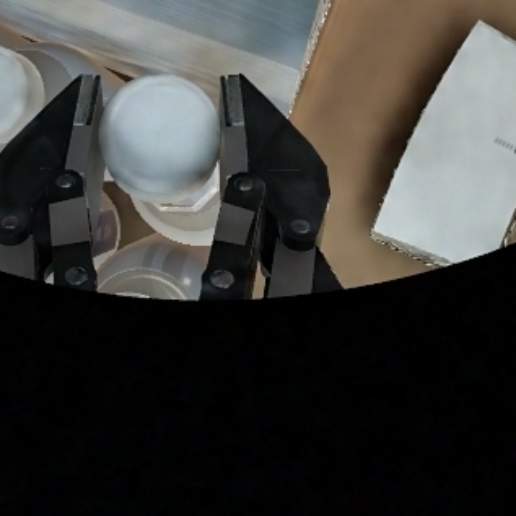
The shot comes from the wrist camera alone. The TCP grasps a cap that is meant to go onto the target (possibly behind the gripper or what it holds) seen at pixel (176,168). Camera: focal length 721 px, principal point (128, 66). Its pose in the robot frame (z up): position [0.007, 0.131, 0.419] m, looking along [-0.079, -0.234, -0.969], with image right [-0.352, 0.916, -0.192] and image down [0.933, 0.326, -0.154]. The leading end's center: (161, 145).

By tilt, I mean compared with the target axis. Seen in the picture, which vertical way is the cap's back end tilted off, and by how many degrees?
Up, 9°
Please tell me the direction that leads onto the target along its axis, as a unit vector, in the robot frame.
[0.00, 0.00, -1.00]
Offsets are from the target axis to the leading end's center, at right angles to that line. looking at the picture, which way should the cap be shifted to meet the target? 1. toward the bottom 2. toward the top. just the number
1
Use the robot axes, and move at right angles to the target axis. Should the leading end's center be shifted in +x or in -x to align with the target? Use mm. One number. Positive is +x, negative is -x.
5
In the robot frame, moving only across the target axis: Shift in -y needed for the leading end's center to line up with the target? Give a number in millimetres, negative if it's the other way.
-4
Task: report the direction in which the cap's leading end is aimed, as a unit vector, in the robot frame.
[0.19, -0.05, -0.98]
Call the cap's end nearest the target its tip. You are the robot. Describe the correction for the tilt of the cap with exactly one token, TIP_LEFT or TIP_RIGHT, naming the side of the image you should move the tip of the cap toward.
TIP_RIGHT
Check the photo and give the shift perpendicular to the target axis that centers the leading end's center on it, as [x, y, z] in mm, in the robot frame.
[5.1, 3.9, 0.0]
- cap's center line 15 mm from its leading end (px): (159, 132)
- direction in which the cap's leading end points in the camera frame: [0.07, 0.31, 0.95]
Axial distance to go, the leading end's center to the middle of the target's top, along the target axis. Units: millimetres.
Hard to tell from nearly end-on: probably 4 to 27 mm. A look from the side would help.
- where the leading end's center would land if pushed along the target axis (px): (170, 148)
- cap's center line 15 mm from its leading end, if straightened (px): (152, 142)
